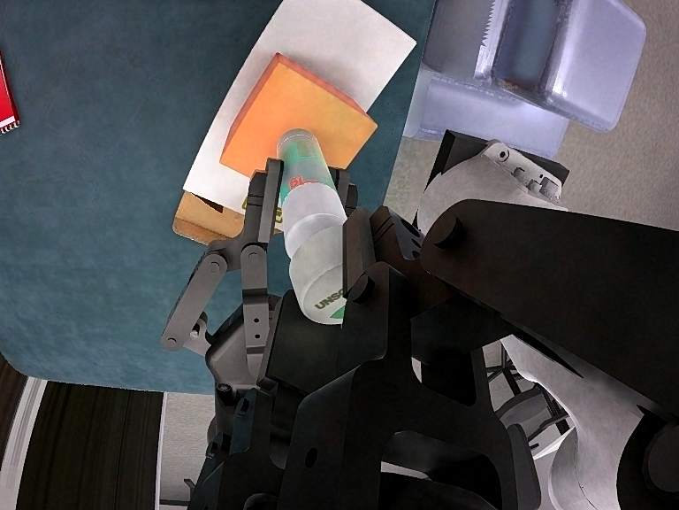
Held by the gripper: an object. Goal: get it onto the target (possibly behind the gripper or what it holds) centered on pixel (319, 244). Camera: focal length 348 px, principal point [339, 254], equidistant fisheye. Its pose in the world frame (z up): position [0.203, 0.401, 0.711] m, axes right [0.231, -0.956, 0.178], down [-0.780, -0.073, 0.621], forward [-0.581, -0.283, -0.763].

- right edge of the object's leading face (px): [382, 246]
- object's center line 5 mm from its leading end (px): [341, 273]
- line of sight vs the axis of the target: 38°
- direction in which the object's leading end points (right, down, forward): [-0.31, -0.68, 0.67]
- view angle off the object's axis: 49°
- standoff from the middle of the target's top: 12.5 mm
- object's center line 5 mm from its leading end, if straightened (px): [339, 272]
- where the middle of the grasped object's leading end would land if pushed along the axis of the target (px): [330, 239]
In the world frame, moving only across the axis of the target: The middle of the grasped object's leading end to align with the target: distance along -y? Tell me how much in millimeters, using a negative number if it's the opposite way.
-3.4
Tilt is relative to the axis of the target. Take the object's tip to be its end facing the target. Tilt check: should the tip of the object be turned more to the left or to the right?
right
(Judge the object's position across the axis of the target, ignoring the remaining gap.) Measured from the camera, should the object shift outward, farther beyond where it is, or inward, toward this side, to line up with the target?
Outward
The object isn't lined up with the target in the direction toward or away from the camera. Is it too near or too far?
Too near
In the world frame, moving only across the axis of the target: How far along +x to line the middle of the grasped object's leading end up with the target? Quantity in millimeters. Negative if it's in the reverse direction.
-2.5
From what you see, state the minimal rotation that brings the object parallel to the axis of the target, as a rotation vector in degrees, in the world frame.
[-9, 4, 0]
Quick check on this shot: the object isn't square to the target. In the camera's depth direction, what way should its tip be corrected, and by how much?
Away from the camera, 7°
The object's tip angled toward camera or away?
toward
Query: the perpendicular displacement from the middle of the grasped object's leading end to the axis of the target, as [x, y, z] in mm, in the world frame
[-2.5, 3.4, 0.0]
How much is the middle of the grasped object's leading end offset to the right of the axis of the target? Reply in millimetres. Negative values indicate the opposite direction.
4.1
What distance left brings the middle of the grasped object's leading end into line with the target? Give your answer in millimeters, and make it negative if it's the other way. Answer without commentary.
4.1
